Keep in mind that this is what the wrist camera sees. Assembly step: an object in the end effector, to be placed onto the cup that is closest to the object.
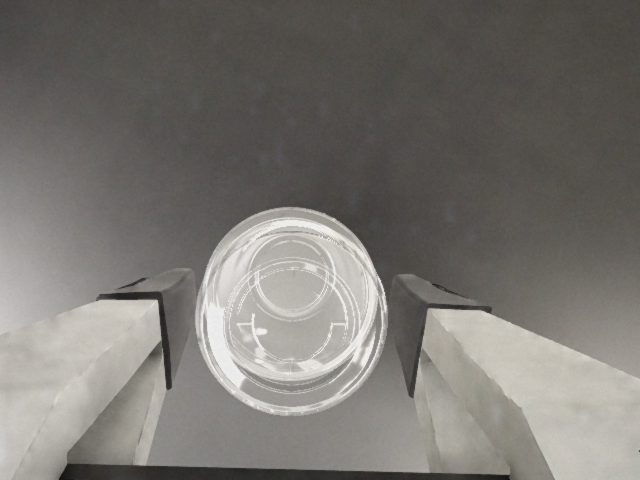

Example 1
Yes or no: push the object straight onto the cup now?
No. Shift the object 5.3 mm toward the top of the picture. Then slide it straight on.

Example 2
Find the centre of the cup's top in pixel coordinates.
(290, 295)

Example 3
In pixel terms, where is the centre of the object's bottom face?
(292, 318)

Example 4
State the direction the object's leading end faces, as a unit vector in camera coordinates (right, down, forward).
[-0.03, -0.07, 1.00]

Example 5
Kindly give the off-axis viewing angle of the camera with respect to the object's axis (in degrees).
10

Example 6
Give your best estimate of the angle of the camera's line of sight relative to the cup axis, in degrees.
9

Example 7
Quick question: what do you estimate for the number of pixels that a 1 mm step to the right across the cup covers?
4.0

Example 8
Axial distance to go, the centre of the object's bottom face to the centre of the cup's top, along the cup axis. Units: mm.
Can't tell exactly when looking along the axis: about 0 to 11 mm. A side view would help.

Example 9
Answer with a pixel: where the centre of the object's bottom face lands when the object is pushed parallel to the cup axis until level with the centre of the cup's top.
(292, 316)
